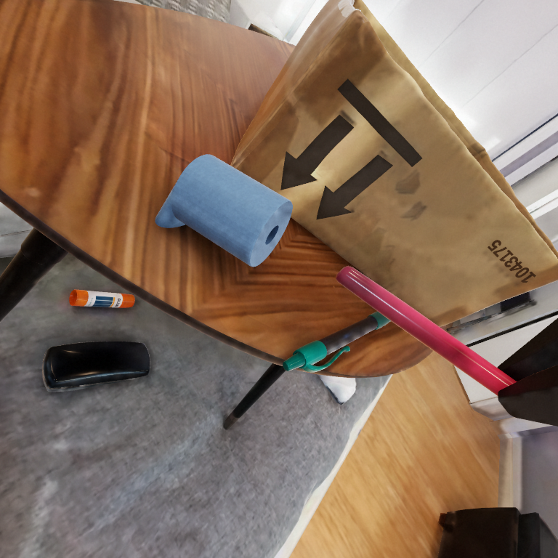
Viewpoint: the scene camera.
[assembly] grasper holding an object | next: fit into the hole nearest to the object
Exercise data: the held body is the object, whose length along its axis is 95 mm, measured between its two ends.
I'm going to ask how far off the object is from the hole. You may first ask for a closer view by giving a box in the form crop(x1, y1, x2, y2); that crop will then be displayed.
crop(230, 180, 440, 390)
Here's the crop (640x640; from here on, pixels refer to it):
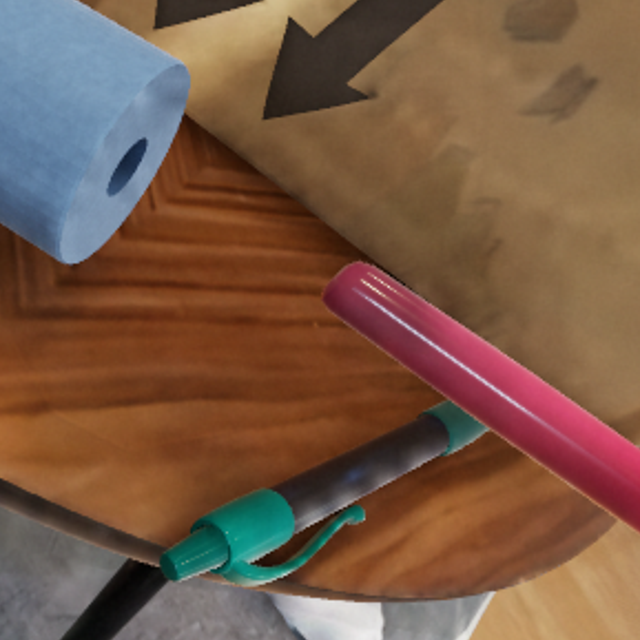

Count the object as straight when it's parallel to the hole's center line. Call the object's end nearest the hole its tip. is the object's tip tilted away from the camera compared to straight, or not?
no

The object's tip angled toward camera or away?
toward

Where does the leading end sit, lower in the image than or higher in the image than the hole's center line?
Higher

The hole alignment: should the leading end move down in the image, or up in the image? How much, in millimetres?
Down, 1.9 mm

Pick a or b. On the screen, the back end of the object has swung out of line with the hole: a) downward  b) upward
a

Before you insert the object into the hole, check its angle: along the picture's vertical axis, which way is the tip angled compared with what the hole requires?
Up
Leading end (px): (331, 277)
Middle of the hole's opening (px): (127, 167)
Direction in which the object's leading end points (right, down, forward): [-0.80, -0.59, 0.12]
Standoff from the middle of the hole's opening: 34.7 mm
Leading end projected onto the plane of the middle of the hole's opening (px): (132, 155)
